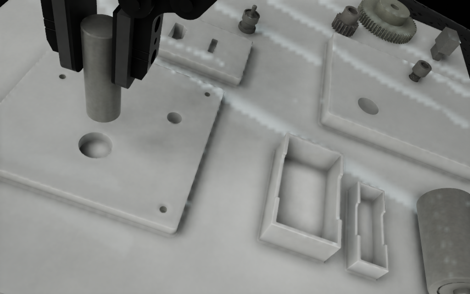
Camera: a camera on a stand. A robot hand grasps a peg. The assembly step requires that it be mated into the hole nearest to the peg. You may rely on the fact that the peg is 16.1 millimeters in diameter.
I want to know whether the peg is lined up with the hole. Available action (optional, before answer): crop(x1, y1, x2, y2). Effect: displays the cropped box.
crop(10, 0, 220, 210)
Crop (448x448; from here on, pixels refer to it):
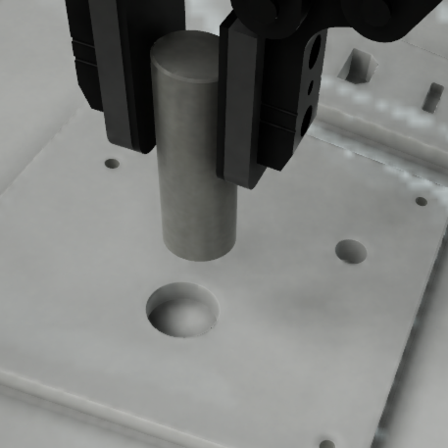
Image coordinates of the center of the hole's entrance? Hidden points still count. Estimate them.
(183, 308)
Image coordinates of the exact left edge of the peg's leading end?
(162, 235)
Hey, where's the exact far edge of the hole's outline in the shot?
(184, 281)
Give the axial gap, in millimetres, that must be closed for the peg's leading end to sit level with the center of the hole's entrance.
25.5 mm
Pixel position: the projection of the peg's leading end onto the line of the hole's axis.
(186, 242)
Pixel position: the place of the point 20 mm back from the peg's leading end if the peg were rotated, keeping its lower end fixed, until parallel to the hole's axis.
(203, 174)
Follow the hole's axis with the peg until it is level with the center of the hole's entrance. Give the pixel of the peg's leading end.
(195, 303)
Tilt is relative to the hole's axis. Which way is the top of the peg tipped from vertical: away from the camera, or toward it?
away
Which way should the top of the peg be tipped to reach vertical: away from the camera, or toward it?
toward
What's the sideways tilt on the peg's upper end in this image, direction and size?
Left, 3°
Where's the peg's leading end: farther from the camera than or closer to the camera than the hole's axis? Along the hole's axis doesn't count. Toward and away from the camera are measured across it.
farther
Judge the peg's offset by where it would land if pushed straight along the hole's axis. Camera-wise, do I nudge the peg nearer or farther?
nearer
